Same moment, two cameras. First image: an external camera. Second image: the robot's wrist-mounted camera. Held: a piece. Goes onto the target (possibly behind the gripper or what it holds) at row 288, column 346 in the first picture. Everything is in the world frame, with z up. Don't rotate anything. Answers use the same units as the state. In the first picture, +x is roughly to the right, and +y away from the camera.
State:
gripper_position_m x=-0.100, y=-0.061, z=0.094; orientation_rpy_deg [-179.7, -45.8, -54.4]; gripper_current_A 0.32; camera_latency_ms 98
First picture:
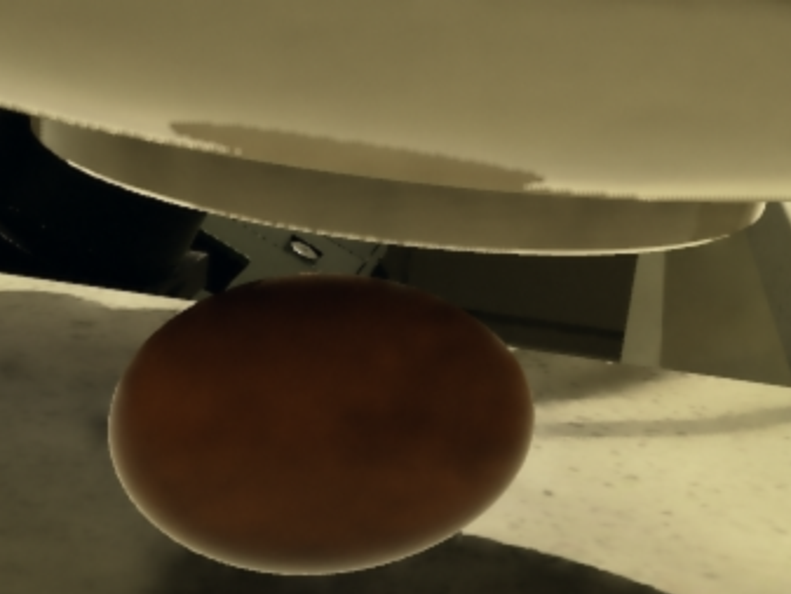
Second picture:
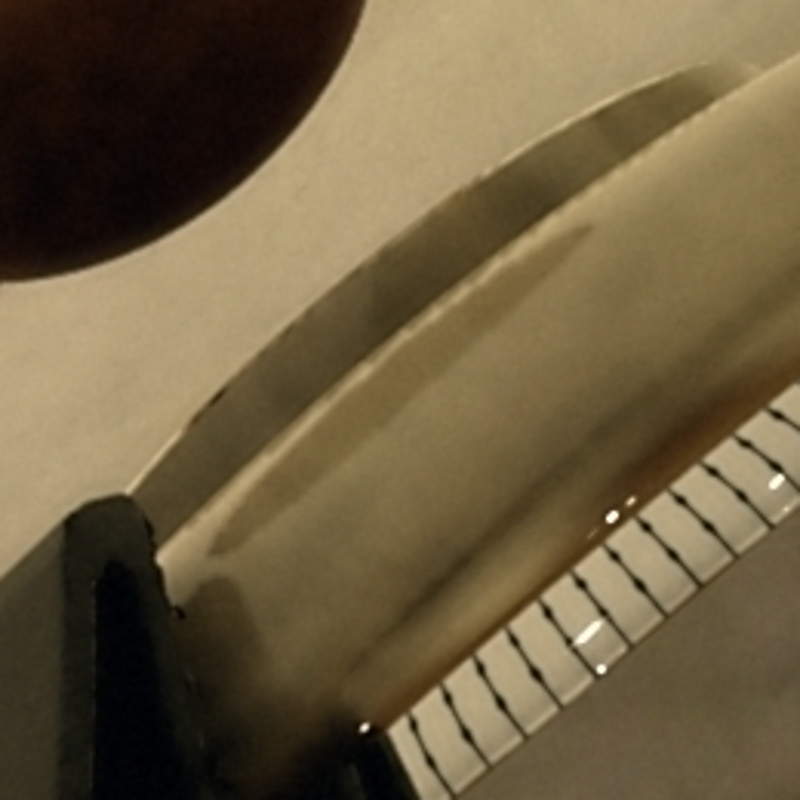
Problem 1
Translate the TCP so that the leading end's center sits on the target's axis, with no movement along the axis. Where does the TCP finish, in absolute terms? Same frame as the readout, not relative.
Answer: x=-0.107, y=-0.046, z=0.094
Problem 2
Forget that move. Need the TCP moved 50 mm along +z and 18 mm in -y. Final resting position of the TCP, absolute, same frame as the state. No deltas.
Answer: x=-0.100, y=-0.079, z=0.144
